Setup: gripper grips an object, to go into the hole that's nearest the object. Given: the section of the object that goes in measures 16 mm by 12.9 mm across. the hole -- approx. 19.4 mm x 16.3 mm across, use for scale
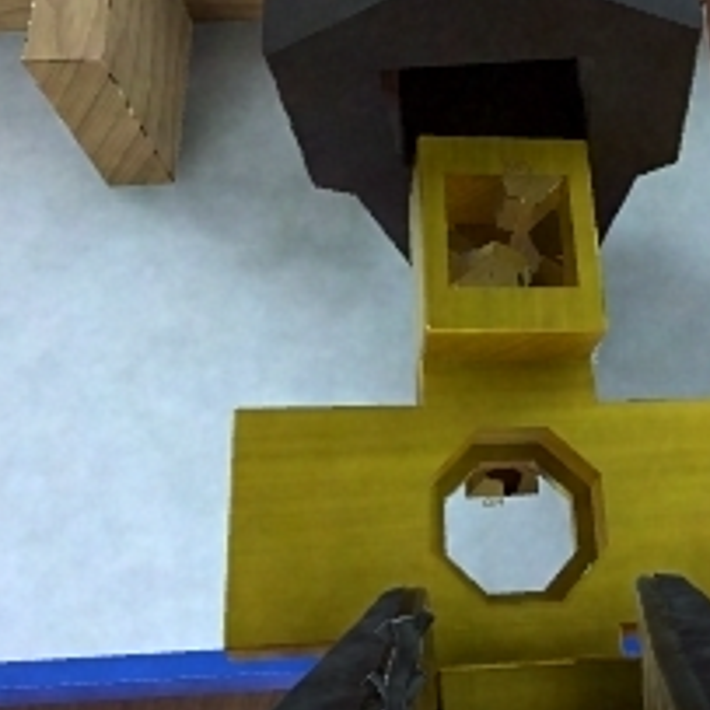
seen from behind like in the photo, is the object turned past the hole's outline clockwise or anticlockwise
clockwise

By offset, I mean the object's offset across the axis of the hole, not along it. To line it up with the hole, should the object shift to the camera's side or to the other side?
the camera's side
